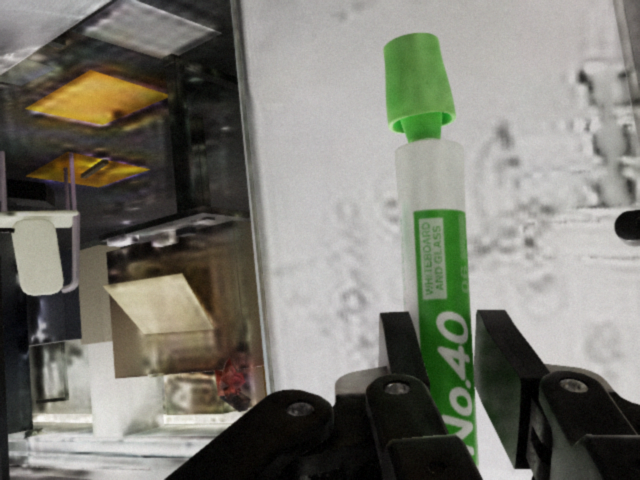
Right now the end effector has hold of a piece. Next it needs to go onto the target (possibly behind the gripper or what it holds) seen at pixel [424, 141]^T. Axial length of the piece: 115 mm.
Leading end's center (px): (428, 148)
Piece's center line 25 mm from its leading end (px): (433, 240)
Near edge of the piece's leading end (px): (427, 138)
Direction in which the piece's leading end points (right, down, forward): [-0.02, -0.99, 0.15]
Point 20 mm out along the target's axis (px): (434, 213)
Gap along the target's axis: 3 mm
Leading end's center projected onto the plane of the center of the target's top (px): (427, 138)
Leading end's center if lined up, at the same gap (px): (426, 151)
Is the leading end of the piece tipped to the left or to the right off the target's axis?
Right
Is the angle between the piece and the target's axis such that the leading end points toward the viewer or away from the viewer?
Away
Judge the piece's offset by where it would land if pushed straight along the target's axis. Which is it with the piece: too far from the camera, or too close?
Too close to the camera, 3 mm.
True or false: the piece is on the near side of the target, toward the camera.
True
